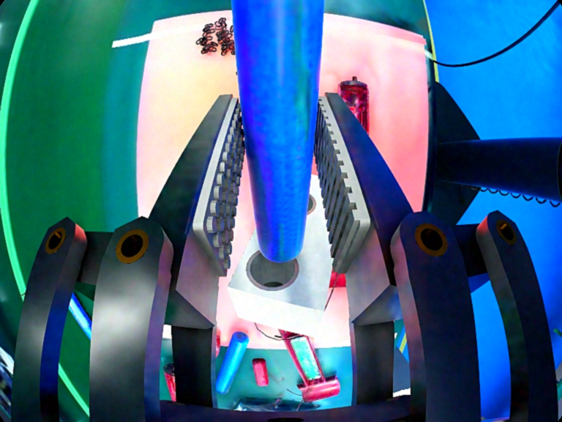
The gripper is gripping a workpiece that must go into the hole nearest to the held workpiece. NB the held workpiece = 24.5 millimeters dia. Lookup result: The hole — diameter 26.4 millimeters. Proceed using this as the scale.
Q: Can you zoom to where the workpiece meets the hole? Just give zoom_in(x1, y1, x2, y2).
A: zoom_in(150, 50, 440, 340)
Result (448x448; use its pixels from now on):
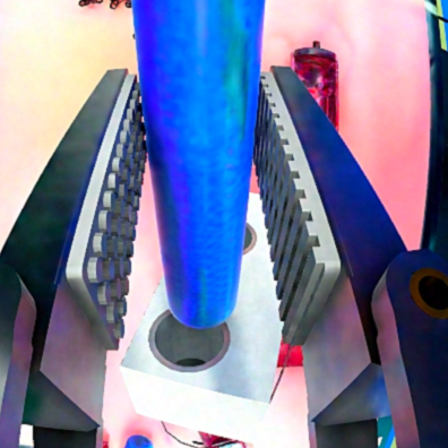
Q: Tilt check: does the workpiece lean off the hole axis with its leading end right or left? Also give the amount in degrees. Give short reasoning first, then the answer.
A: Leading end at (202, 301)
50 mm back along its center line: (200, 196)
If it were straight, that would be at (203, 184)
The difference has a component of 3.3 px left
At about 3.78 px/mm, that's 3.3 / 3.78 = 0.9 mm
Its rear end leans asin(0.9 / 50) = 1° that way, so its leading end points right
So: Right, 1°
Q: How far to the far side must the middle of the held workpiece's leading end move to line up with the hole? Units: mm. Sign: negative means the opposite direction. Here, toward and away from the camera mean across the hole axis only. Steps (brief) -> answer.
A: Leading end at (202, 301), hole at (189, 336)
Gap along the axis ≈ 13.8 mm
Pushed straight in, it lands at (202, 323)
Its miss has a component of 12.7 px to the far side
Scale that way ≈ 2.13 px/mm
Offset = 12.7 / 2.13 = 6.0 mm
So: -6.0
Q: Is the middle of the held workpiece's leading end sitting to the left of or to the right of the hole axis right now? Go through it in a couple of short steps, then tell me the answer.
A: Leading end at (202, 301), hole at (189, 336)
Gap along the axis ≈ 13.8 mm
Pushed straight in, it lands at (202, 323)
Its miss has a component of 13.0 px right
Scale that way ≈ 2.6 px/mm
Offset = 13.0 / 2.6 = 5.0 mm
So: Right
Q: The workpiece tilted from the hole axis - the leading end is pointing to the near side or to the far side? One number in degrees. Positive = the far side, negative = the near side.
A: 6
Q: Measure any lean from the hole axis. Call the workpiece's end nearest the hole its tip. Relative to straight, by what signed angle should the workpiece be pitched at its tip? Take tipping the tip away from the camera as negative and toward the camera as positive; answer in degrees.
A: +6°
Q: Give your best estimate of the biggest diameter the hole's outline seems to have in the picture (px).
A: 70 px
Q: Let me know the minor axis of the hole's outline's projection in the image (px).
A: 58 px
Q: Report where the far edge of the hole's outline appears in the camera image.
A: (189, 309)
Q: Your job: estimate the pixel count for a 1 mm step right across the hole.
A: 2.6
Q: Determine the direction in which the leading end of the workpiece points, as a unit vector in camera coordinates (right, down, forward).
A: [0.01, 0.66, 0.75]
